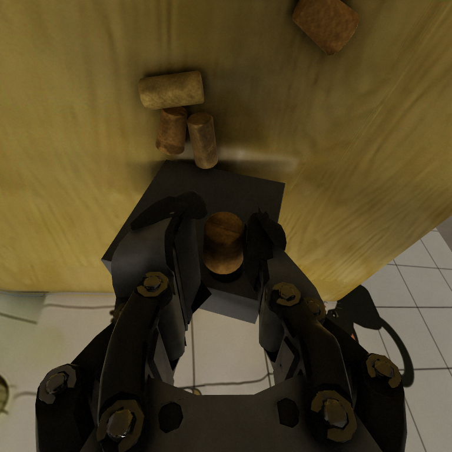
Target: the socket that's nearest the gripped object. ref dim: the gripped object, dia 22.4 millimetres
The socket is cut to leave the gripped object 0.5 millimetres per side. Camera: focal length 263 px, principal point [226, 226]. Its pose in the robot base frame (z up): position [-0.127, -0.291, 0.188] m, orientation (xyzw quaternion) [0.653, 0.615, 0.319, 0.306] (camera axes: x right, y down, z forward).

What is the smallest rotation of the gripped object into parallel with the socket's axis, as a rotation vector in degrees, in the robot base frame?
[0, -6, 0]
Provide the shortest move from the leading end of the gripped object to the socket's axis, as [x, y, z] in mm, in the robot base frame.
[0.2, 2.4, -5.7]
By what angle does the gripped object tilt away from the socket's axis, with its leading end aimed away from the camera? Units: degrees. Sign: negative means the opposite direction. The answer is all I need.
6
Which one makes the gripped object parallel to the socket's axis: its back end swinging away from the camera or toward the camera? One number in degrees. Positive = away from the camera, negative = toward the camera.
6
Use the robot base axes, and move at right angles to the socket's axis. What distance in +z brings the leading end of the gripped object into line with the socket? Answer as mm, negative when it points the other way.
-6
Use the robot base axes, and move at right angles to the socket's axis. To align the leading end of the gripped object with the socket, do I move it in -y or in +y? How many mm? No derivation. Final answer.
+y, 2 mm
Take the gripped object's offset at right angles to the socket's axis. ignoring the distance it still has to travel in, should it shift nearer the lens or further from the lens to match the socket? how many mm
further from the lens, 6 mm
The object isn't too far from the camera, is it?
No, it isn't.
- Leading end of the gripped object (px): [223, 255]
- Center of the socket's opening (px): [226, 265]
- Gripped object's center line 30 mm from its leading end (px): [223, 227]
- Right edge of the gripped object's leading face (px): [243, 256]
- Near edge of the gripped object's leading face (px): [222, 274]
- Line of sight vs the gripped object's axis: 25°
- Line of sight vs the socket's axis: 29°
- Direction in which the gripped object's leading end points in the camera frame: [-0.02, 0.52, 0.85]
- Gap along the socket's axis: 22 mm
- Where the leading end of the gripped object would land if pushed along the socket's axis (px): [222, 274]
